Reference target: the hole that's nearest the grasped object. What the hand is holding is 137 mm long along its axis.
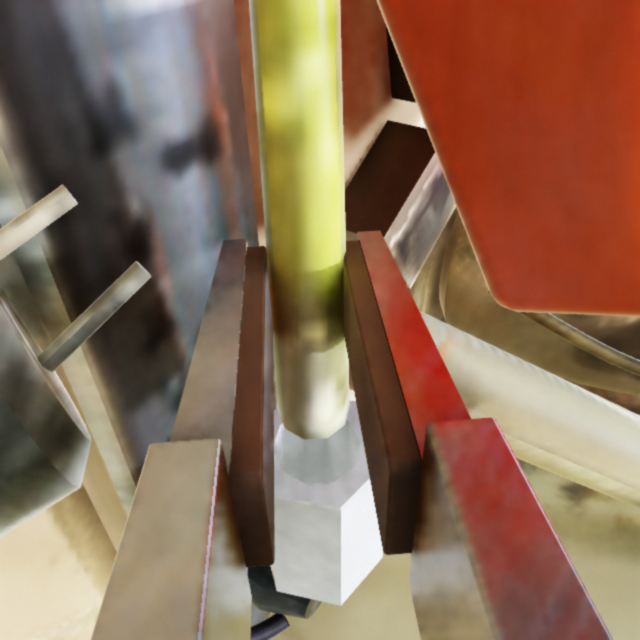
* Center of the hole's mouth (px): [316, 444]
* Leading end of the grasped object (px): [313, 407]
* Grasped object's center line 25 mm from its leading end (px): [309, 314]
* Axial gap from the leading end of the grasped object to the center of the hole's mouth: 15.7 mm
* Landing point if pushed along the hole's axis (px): [315, 455]
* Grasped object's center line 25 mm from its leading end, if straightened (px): [309, 310]
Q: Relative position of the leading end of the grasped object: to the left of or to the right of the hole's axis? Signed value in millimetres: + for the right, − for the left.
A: -0.3
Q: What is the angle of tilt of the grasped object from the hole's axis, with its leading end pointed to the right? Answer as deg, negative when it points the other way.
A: 0
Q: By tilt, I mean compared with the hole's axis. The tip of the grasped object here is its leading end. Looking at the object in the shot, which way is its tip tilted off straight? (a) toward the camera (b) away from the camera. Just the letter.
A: b
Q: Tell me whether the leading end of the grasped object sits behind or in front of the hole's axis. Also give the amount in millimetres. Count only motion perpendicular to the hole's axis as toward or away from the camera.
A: 2.9 mm in front
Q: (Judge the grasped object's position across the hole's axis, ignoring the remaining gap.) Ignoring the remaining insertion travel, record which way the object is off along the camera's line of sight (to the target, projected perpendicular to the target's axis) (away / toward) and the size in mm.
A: Toward, 2.9 mm
